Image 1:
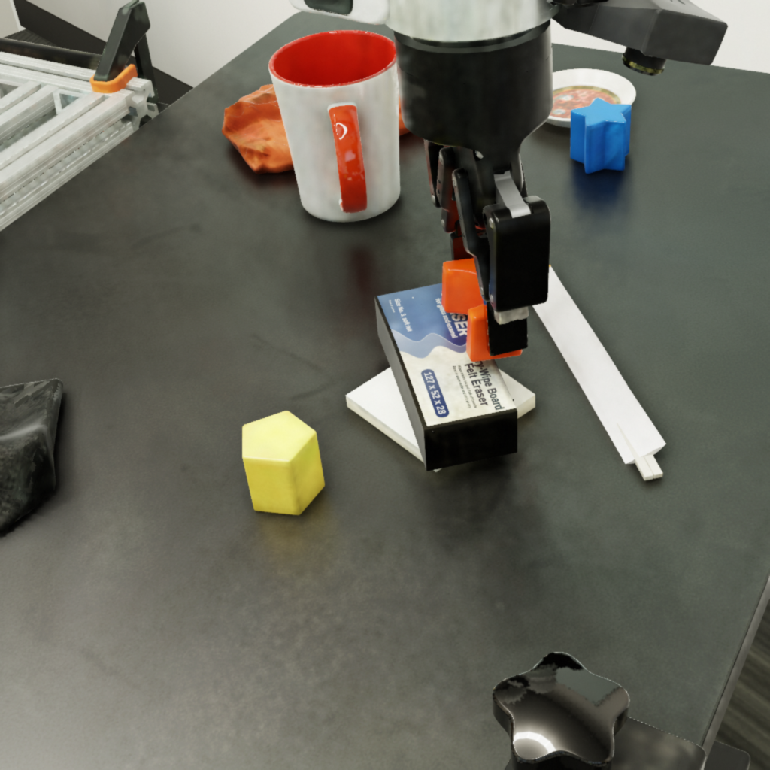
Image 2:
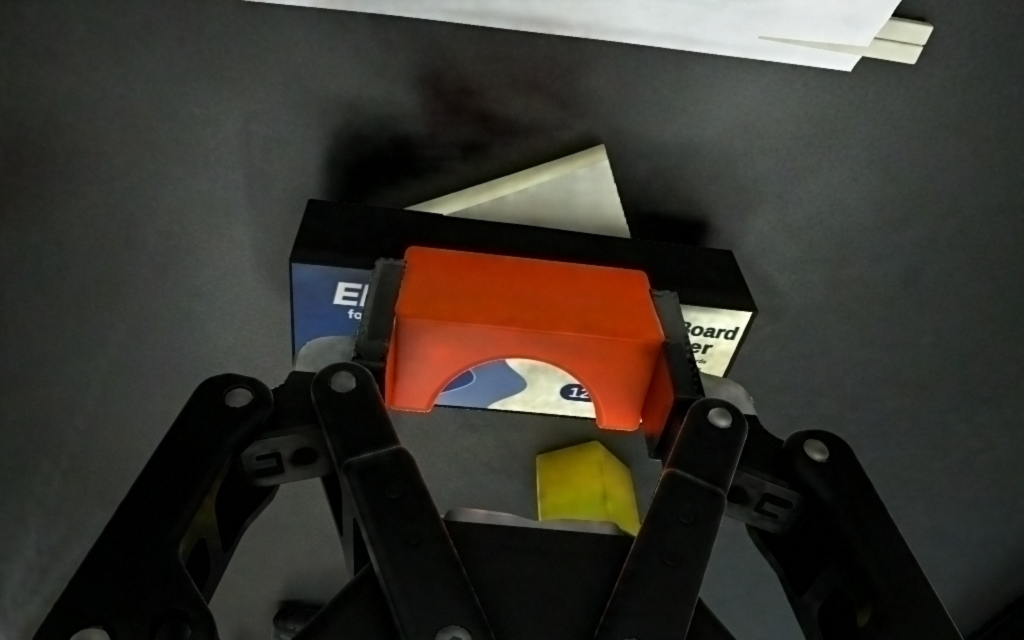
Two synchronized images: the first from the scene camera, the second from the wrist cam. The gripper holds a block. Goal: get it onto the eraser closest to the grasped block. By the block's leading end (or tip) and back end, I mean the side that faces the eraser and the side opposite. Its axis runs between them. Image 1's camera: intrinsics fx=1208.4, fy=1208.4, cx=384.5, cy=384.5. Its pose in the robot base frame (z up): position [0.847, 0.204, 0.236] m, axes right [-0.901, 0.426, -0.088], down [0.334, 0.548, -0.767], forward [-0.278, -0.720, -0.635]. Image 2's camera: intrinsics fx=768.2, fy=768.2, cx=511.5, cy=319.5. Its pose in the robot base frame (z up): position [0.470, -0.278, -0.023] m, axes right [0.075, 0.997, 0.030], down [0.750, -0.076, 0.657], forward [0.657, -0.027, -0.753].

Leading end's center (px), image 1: x=480, y=329
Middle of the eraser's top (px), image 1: x=442, y=349
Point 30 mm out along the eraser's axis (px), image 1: x=439, y=306
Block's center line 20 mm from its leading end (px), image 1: x=482, y=299
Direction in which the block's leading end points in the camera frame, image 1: [0.00, 0.80, 0.59]
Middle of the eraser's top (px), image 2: x=520, y=355
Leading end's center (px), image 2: x=520, y=304
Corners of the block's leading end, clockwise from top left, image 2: x=406, y=242, x=647, y=268, x=623, y=359, x=401, y=337
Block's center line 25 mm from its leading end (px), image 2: x=522, y=364
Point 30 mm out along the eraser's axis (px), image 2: x=525, y=436
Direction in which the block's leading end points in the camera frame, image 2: [-0.01, -0.58, 0.82]
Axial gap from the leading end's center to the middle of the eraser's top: 0.0054 m
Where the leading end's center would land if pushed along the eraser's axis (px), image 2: x=519, y=291
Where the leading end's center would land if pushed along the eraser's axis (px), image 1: x=480, y=337
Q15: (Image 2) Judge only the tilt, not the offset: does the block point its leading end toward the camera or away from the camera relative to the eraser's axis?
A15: Away
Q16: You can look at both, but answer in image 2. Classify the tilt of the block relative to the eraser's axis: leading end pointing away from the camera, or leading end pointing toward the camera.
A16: Away
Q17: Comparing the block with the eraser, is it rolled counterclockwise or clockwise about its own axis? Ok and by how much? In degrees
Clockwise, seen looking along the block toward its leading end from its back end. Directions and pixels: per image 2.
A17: Counterclockwise, 1 deg
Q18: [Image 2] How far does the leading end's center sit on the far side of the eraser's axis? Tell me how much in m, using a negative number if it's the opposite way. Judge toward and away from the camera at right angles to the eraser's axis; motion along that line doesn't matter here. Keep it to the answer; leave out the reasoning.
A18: -0.0236
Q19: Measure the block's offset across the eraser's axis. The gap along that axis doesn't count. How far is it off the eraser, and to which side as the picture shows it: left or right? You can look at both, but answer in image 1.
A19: 21.8 mm to the right
